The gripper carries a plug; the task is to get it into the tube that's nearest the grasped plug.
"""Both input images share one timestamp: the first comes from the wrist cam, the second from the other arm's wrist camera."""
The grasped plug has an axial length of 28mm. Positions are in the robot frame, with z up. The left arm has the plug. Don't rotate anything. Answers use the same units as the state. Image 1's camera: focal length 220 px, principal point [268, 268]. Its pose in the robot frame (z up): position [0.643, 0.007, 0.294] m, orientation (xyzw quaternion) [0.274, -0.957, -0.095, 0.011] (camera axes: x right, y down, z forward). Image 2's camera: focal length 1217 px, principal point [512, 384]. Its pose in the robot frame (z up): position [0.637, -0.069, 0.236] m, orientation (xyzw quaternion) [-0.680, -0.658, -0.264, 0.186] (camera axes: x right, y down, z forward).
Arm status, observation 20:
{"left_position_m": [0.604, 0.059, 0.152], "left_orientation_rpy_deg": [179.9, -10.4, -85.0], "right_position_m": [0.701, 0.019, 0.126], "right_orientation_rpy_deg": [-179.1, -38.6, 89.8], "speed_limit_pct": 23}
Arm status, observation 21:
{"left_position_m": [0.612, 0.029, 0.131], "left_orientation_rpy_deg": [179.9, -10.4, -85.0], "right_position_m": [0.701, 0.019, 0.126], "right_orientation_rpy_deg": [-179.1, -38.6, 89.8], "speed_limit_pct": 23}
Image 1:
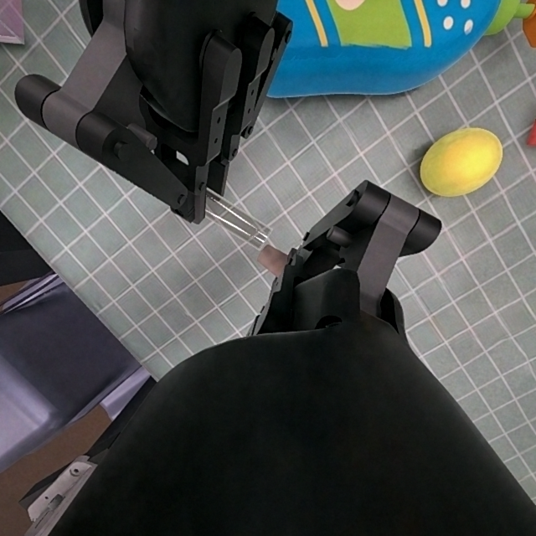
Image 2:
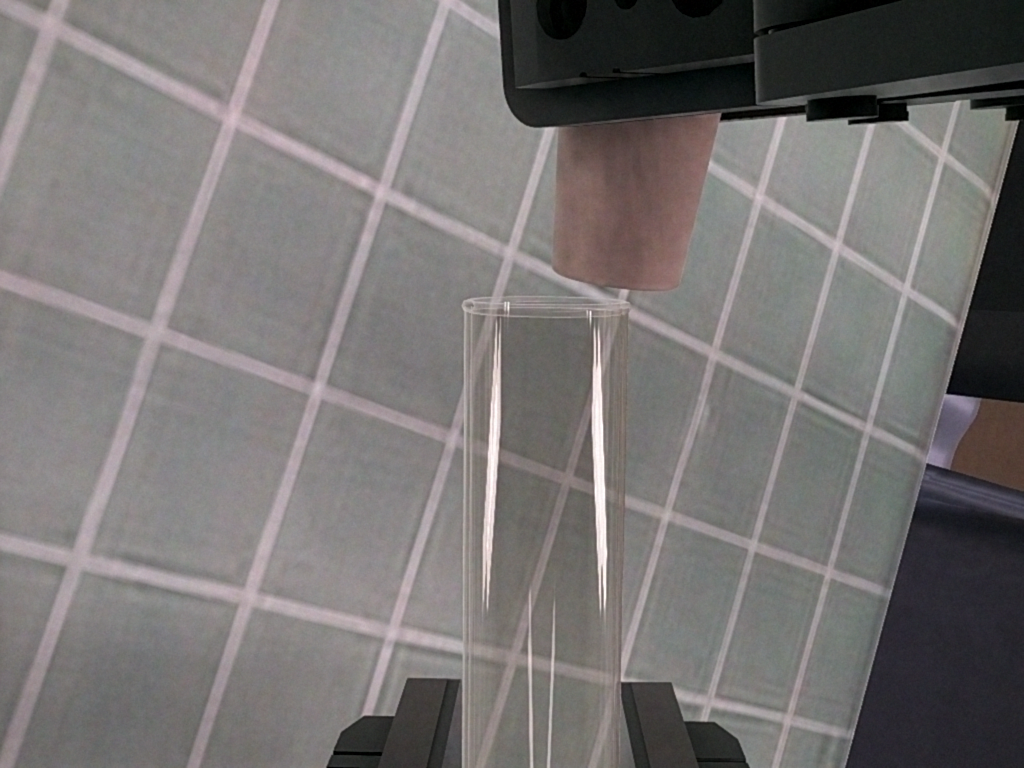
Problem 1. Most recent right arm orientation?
[-179.1, -38.6, 89.8]
